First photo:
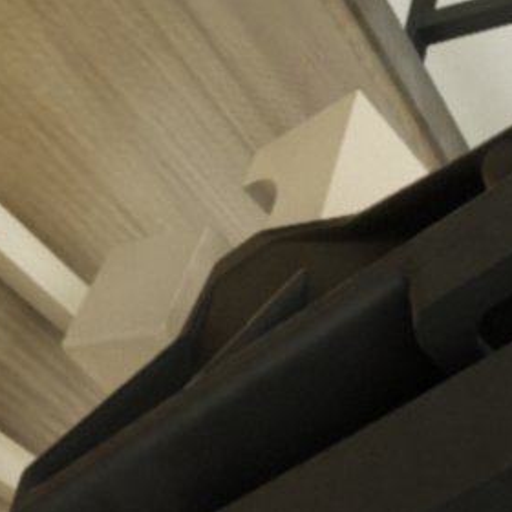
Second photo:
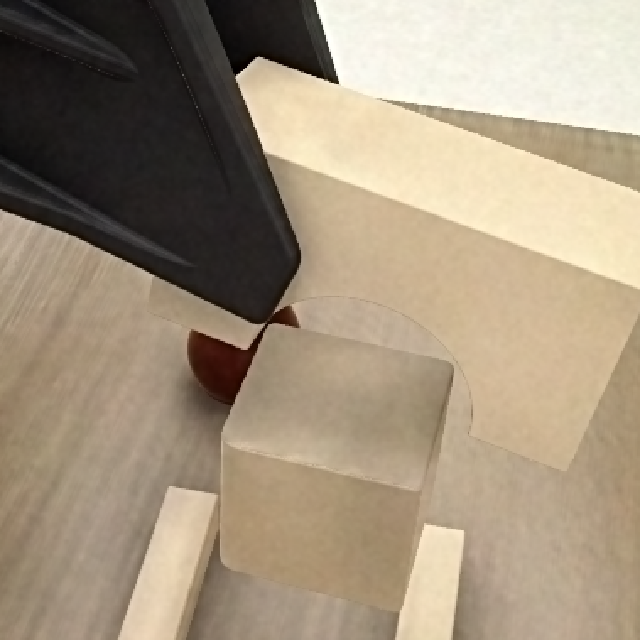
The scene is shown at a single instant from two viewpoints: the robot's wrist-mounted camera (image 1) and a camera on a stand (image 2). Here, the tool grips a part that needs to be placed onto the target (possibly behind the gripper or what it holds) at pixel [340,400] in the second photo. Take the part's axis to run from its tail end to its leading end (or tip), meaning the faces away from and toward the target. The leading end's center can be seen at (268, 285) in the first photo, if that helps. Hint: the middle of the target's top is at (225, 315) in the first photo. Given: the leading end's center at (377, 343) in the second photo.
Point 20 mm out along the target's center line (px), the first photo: (306, 302)
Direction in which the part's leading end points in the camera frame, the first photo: [-0.77, 0.35, 0.54]
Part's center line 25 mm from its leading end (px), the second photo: (428, 190)
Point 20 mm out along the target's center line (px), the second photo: (350, 297)
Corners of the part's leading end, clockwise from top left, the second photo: (215, 231), (594, 372), (566, 474), (144, 312)
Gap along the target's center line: 11 mm
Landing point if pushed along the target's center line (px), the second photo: (371, 396)
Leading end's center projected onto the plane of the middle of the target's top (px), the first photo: (226, 293)

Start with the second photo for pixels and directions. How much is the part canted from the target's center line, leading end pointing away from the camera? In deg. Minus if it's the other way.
-11

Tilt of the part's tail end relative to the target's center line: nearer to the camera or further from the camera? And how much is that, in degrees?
Further, 11°

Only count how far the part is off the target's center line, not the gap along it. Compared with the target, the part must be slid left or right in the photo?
Left

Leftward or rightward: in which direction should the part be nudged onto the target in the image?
Leftward

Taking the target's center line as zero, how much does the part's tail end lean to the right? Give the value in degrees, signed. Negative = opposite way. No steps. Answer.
10

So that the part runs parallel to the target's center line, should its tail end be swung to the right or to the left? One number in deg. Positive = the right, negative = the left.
-10

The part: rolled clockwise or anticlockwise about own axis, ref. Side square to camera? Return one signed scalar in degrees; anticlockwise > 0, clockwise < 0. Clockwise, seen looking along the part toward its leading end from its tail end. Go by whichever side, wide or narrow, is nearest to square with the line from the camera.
-6

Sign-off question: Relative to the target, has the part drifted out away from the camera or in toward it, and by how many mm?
Out away from the camera, 1 mm

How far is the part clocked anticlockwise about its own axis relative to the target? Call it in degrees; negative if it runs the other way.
-3

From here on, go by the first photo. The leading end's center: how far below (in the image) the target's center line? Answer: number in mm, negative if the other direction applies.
-5

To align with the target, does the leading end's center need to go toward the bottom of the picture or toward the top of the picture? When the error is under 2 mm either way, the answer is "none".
Down
